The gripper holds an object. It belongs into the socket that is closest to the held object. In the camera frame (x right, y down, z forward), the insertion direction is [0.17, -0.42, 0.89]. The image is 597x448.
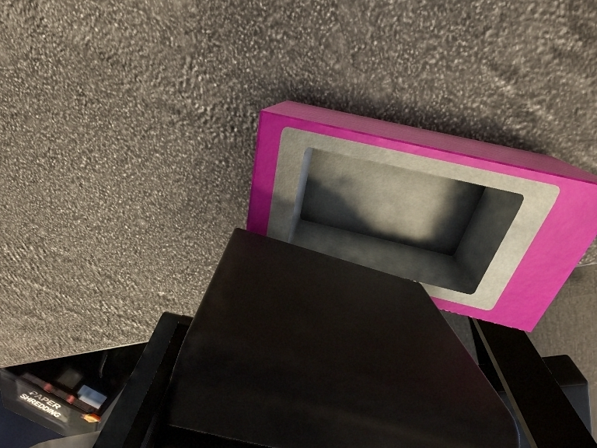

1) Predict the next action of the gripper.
Swing the object's back end 10.9° left and 3.9° away from the camera, pivoting on its leading end. Turn it 8.1° counterclockwise, as seen from its back end. Shift the object 27.2 mm right and 27.7 mm towards the camera. Then slide it straight in.

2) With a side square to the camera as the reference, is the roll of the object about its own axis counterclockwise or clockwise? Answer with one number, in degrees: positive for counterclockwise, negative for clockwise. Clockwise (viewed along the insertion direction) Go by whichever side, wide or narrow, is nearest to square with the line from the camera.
-24.7

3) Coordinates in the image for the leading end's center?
(313, 301)

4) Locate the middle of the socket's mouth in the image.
(393, 224)

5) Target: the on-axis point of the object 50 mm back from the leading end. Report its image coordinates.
(326, 429)

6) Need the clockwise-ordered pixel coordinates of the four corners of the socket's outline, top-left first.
(305, 146), (526, 195), (473, 295), (286, 248)

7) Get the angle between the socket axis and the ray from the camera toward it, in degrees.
25.3°

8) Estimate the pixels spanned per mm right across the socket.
3.0

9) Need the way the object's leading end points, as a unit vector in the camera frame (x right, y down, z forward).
[-0.01, -0.35, 0.94]

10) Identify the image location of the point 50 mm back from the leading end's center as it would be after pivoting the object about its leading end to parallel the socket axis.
(285, 436)

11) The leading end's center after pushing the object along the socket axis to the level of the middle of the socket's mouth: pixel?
(317, 284)
